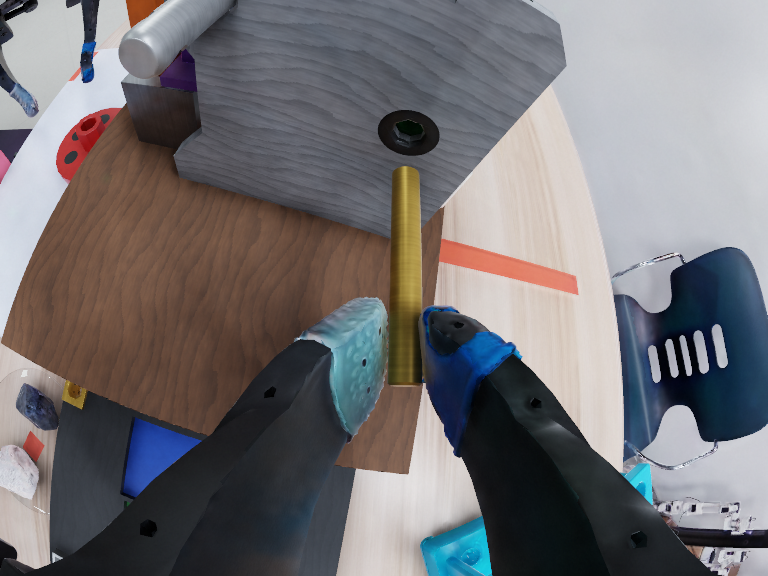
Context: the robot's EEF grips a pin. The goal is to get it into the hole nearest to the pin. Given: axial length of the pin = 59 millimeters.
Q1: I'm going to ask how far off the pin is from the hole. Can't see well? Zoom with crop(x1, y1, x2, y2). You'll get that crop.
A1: crop(310, 30, 520, 240)
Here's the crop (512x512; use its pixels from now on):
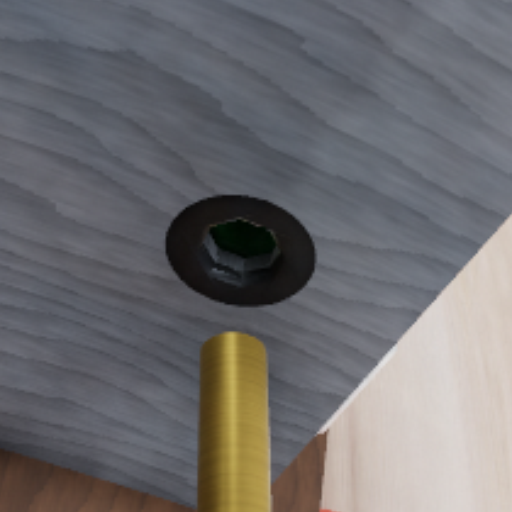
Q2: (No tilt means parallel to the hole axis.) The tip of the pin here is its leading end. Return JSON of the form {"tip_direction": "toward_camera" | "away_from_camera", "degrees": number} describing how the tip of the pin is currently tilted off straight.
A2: {"tip_direction": "toward_camera", "degrees": 2}
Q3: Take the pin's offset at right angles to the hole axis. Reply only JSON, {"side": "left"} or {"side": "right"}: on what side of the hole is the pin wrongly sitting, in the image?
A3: {"side": "right"}
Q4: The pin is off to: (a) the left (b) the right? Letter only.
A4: b
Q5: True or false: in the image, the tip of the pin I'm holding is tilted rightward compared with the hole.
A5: False
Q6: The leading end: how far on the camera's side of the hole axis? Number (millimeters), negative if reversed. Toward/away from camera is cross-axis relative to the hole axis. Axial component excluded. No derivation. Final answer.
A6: -8.2
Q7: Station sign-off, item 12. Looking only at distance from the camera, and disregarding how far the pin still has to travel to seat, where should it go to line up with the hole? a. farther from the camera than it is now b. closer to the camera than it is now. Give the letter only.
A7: b
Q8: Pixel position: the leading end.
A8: [233, 349]
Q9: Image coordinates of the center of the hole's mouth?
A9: [240, 253]
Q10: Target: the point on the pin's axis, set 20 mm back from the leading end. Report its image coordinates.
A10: [233, 493]
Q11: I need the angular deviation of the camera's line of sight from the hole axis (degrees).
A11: 42 degrees
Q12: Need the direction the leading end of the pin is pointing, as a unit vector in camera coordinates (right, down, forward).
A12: [0.03, -0.94, 0.34]
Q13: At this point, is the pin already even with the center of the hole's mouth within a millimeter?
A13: No
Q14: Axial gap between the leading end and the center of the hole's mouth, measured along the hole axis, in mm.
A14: 8.4 mm
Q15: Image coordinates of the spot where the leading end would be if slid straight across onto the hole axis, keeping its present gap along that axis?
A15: [229, 300]
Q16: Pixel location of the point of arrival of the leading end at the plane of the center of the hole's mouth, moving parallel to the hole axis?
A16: [243, 302]
